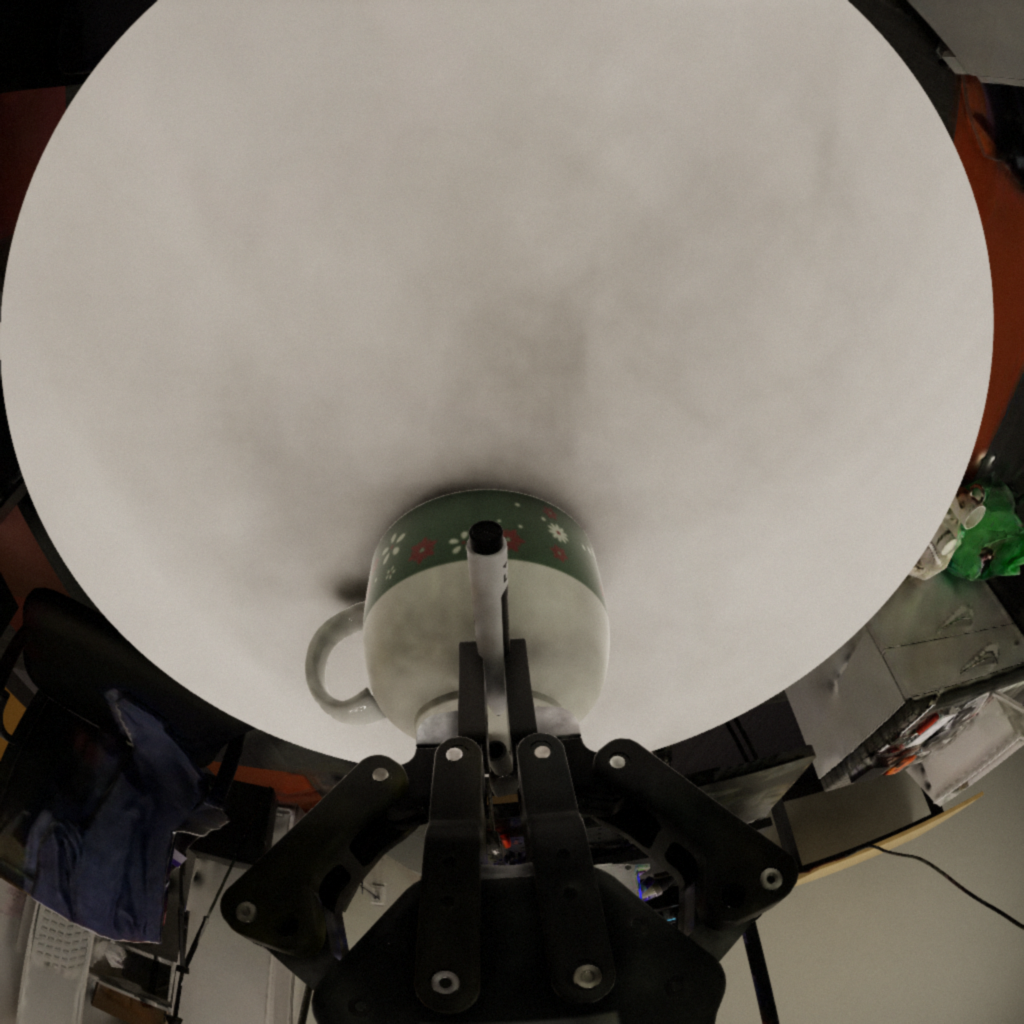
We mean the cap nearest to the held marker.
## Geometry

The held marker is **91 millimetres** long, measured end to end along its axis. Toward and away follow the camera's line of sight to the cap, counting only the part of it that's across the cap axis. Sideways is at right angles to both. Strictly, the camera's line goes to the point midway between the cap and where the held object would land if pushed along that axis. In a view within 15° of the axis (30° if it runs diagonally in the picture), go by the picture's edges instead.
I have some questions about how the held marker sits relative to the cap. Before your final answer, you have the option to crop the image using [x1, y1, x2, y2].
[450, 650, 560, 760]
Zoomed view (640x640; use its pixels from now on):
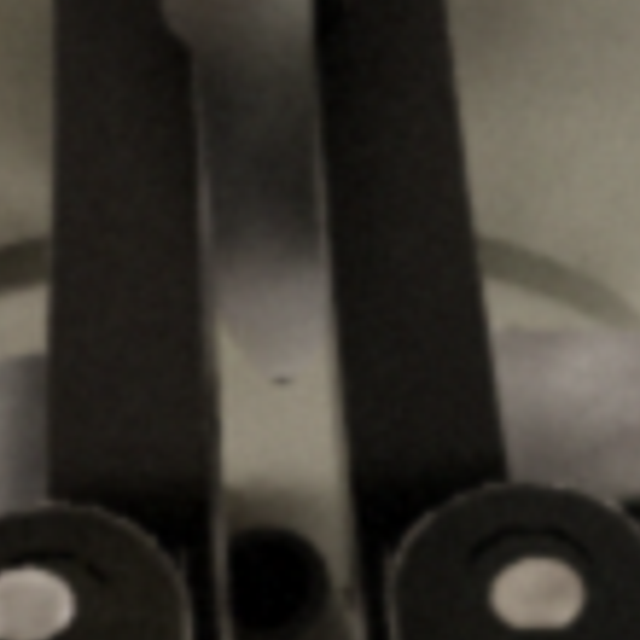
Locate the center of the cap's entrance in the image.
[261, 585]
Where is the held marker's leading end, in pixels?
[282, 381]
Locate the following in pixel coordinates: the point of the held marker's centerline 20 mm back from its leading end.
[270, 222]
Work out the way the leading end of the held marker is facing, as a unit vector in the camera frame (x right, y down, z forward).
[0.01, 0.77, 0.63]
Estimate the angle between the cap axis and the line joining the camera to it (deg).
27
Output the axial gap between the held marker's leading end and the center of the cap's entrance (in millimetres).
33.6
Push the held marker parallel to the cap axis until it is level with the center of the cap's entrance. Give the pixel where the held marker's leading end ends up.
[374, 590]
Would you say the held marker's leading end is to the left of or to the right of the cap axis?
Right
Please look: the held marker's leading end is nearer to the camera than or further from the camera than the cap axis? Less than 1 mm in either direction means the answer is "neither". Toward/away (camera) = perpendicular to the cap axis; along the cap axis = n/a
Nearer
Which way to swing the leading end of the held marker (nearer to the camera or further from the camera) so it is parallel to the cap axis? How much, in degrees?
4° nearer
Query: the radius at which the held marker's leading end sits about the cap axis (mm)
8.4
